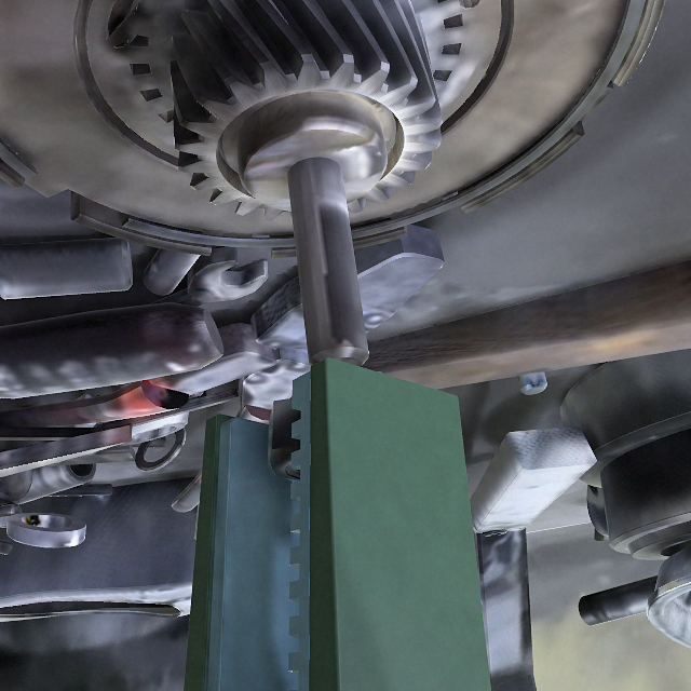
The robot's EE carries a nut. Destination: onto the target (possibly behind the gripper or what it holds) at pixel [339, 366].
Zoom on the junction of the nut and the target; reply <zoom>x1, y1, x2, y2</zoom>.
<zoom>240, 310, 420, 490</zoom>
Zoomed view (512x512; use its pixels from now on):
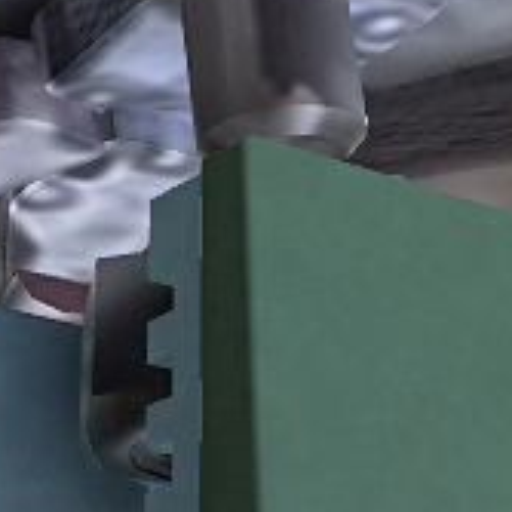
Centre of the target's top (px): [283, 160]
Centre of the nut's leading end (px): [251, 299]
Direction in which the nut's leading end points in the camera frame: [0.00, -0.91, 0.42]
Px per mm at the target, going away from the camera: 7.0
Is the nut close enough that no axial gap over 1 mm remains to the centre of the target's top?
No
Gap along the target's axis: 6.9 mm
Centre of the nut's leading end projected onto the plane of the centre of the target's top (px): [236, 175]
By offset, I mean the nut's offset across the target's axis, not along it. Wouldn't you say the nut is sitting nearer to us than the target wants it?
No
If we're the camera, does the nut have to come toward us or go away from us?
toward us
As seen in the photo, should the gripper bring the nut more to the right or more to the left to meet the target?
It should bring it more to the right.
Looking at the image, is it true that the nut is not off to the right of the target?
Yes
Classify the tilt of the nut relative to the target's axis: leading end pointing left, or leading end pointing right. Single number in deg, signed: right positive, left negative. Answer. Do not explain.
+7
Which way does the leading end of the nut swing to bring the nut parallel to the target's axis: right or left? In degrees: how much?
Left, 7°
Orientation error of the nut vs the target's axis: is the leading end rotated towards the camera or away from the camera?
Away
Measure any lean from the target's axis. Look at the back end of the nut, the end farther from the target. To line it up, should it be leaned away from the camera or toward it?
Away
